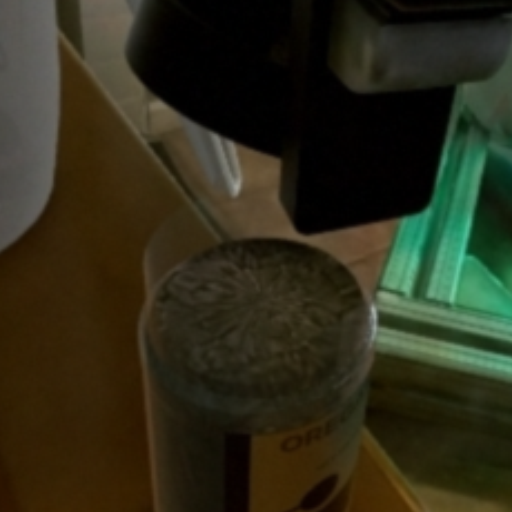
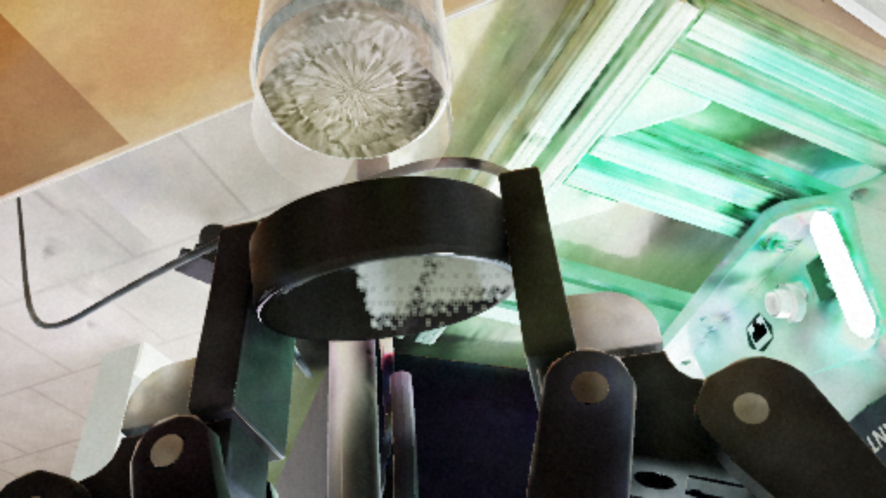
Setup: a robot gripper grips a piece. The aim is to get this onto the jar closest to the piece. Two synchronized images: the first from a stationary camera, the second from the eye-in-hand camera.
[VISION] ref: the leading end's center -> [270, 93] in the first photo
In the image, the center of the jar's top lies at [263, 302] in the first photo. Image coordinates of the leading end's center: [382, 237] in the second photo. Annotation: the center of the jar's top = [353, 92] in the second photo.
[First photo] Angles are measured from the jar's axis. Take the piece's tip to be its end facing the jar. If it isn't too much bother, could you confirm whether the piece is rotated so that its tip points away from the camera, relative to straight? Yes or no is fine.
No

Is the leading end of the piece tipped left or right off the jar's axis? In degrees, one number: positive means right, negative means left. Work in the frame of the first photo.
-18.3

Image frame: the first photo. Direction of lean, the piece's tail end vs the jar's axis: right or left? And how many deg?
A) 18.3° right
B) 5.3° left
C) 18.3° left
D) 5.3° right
A

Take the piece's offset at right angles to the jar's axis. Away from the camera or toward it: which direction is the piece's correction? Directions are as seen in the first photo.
Toward the camera.

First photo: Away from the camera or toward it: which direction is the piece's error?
Away from the camera.
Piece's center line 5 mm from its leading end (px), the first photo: [281, 66]
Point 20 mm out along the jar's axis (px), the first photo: [266, 218]
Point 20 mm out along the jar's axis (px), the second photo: [353, 154]
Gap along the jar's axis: 42 mm
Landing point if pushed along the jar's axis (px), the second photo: [376, 92]
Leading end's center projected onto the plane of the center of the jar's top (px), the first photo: [263, 284]
